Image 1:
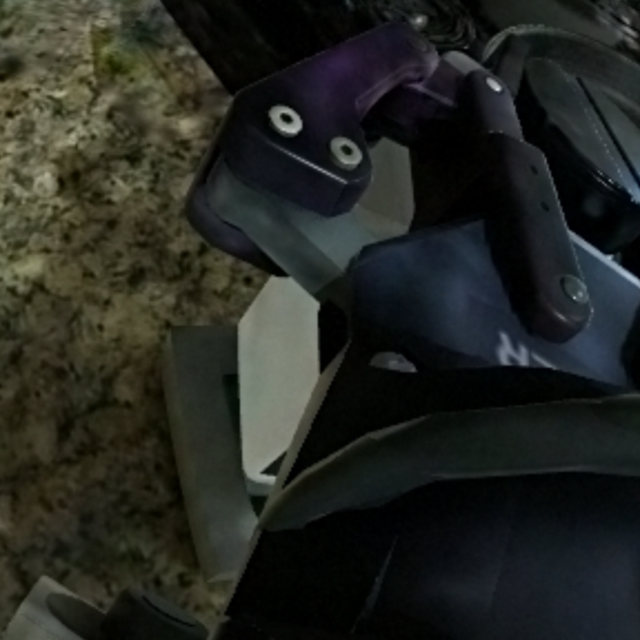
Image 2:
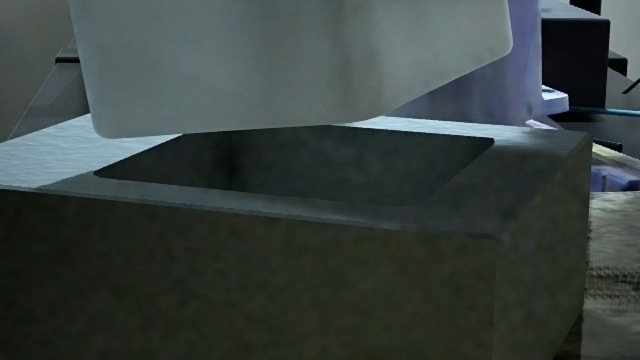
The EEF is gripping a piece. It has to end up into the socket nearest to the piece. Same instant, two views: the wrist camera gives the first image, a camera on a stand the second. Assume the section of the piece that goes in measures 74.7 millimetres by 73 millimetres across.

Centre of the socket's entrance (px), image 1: (316, 427)
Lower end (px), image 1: (319, 409)
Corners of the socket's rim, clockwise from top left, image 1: (217, 353), (368, 344), (419, 492), (255, 523)
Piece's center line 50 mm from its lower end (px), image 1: (379, 354)
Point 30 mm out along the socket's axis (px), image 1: (338, 403)
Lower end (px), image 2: (312, 95)
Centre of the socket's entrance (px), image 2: (306, 155)
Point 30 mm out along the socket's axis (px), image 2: (307, 26)
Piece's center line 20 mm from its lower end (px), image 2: (296, 7)
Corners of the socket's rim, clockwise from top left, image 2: (81, 176), (225, 116), (501, 138), (415, 209)
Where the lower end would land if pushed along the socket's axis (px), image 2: (311, 159)
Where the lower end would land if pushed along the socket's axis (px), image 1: (309, 420)

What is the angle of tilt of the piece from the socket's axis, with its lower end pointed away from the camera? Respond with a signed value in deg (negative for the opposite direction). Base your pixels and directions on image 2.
-1

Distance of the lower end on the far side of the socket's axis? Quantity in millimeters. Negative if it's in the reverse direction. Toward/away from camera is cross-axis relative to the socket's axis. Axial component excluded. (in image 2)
-4.1

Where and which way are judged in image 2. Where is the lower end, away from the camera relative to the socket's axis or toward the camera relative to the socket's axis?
Toward

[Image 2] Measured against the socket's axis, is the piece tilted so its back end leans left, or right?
Left

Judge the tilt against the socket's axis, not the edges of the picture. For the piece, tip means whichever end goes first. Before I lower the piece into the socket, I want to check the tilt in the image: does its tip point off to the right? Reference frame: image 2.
Yes

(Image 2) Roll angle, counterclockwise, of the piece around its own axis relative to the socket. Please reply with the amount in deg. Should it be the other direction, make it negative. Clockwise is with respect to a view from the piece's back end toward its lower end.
-11

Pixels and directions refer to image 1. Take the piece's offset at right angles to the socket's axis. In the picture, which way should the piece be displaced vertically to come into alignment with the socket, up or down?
Down

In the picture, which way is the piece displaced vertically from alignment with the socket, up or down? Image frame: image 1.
Up
